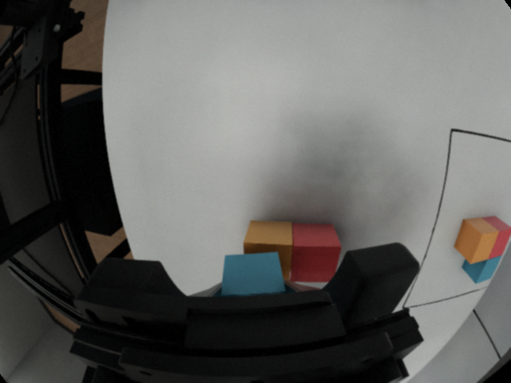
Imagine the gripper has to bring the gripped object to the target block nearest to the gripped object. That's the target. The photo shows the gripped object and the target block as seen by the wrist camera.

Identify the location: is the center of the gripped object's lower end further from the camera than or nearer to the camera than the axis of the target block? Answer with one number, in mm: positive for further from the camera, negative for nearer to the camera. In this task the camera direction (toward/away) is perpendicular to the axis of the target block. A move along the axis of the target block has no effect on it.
1.5
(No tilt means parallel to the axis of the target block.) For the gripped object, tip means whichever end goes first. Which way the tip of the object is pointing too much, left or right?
It points too much to the left.
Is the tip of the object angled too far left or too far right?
Too far left
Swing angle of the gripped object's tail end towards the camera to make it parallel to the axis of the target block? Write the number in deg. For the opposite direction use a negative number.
1.7
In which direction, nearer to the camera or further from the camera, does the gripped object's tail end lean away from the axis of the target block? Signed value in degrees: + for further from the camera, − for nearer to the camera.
1.7
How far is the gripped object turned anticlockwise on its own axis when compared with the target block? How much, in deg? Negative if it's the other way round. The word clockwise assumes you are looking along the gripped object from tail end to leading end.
2.5
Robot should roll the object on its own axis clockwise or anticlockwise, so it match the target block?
clockwise
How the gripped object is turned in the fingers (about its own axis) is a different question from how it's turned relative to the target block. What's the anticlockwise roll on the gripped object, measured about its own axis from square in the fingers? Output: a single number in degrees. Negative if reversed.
1.4
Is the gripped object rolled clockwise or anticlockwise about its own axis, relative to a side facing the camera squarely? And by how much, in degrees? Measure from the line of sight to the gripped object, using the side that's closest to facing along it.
1.5° anticlockwise
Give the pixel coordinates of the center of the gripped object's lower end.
(252, 272)
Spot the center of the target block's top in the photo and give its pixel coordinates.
(267, 263)
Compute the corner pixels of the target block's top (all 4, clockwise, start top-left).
(243, 242), (293, 244), (289, 281), (244, 278)
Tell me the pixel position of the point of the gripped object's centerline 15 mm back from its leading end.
(253, 285)
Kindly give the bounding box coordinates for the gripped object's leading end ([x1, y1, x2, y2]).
[224, 251, 277, 289]
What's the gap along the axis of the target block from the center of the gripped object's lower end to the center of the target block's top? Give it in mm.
13.1 mm
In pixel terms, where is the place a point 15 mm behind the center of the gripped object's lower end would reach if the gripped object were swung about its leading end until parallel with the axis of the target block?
(250, 285)
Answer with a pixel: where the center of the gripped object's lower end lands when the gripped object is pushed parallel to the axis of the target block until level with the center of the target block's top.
(255, 262)
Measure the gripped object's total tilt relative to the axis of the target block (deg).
10.2
